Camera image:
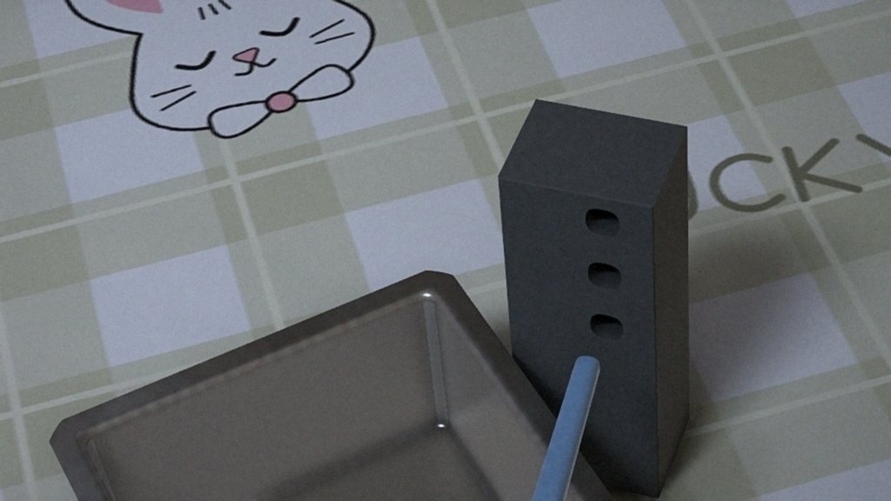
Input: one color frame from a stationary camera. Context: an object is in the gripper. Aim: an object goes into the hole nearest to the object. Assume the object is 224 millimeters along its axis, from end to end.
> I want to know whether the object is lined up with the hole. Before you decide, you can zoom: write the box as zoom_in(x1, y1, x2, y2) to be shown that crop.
zoom_in(440, 180, 730, 470)
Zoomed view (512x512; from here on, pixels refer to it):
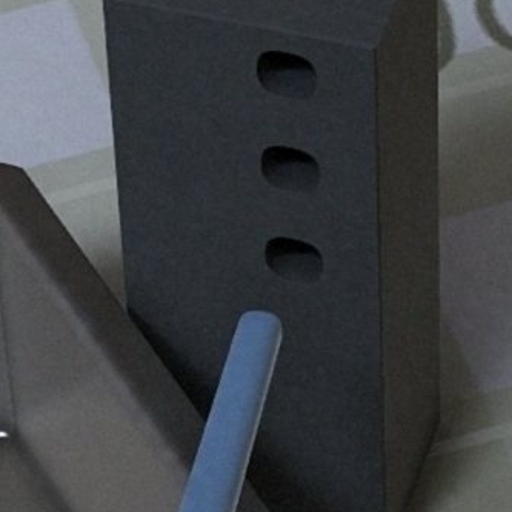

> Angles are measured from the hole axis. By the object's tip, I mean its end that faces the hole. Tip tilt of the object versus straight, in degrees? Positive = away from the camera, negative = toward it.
+11°

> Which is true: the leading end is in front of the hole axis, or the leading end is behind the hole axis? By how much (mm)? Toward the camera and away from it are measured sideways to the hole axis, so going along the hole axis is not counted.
1.5 mm in front

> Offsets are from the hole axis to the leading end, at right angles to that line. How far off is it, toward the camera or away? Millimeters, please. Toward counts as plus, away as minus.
+1.5 mm

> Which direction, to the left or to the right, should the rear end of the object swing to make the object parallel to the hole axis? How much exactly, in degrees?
4° left

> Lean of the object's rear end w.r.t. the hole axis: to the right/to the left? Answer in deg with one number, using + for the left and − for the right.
-4
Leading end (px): (262, 323)
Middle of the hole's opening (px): (290, 169)
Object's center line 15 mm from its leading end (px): (237, 408)
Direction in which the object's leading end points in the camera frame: [0.22, -0.58, 0.79]
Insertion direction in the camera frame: [0.34, -0.68, 0.65]
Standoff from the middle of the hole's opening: 24.1 mm
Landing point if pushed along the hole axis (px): (325, 174)
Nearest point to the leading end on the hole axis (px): (226, 317)
